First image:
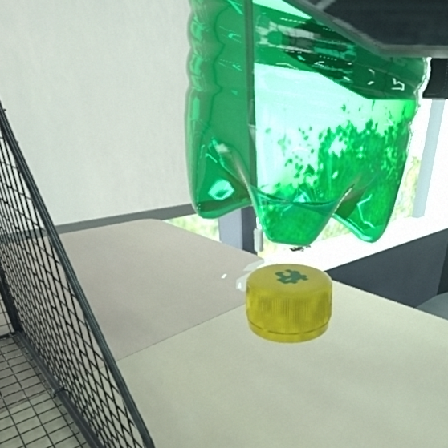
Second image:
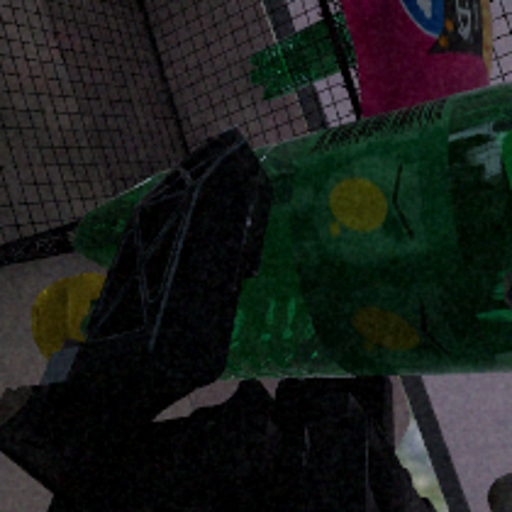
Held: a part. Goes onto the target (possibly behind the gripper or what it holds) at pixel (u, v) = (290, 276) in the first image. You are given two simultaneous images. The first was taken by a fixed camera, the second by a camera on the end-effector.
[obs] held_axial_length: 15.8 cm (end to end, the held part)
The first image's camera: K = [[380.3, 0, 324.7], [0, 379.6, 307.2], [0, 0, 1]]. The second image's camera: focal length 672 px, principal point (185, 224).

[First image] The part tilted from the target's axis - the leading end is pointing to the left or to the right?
Left
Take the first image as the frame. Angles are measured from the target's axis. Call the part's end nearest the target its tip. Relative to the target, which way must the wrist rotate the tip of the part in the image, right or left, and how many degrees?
Right, 6 degrees
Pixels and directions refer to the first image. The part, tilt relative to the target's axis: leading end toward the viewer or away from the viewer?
Toward
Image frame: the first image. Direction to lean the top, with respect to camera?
Toward the camera.
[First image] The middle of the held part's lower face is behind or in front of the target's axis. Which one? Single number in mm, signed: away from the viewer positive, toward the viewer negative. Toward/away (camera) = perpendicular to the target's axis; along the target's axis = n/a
-10.0
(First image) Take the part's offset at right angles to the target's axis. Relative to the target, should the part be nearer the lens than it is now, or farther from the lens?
Farther
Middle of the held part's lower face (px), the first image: (290, 223)
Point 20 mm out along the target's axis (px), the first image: (291, 217)
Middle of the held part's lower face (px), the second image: (130, 282)
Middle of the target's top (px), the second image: (101, 314)
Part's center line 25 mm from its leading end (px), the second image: (198, 272)
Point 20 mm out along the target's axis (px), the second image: (148, 301)
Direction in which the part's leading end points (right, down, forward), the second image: [-0.80, 0.16, 0.58]
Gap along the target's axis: 21.0 mm
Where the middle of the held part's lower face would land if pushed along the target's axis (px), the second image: (80, 298)
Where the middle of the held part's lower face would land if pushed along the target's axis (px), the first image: (289, 288)
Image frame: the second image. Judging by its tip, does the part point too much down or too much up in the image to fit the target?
up
